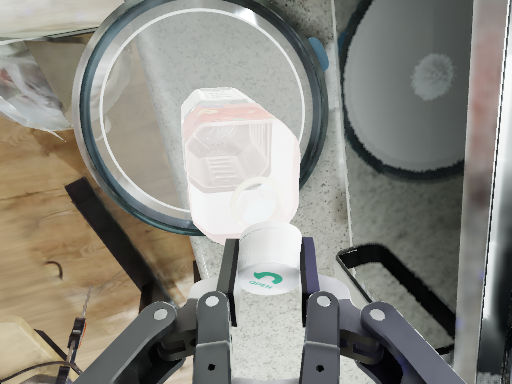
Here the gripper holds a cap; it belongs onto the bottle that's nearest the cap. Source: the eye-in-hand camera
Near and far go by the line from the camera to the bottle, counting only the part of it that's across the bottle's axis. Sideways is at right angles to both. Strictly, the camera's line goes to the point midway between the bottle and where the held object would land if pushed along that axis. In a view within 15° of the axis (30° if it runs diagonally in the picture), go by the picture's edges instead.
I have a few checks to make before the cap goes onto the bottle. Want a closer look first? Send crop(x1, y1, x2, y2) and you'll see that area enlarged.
crop(200, 160, 350, 310)
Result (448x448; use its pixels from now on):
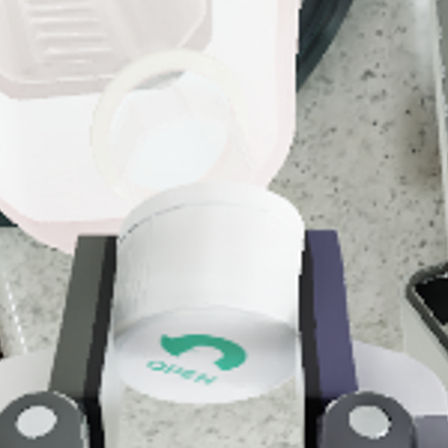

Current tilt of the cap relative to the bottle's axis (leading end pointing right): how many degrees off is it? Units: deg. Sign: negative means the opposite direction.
21

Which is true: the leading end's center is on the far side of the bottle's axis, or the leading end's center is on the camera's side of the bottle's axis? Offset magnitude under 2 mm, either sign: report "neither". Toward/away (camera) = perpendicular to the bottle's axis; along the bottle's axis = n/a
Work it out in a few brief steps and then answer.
Leading end at (211, 236), bottle at (190, 177)
Gap along the axis ≈ 16.7 mm
Pushed straight on, it lands at (190, 192)
Its miss has a component of 13.9 px away from the camera
Scale that way ≈ 4.94 px/mm
Offset = 13.9 / 4.94 = 2.8 mm
=> far side

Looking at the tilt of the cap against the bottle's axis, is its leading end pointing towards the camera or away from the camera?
towards
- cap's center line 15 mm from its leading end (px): (210, 315)
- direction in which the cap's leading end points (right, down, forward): [0.03, -0.73, 0.68]
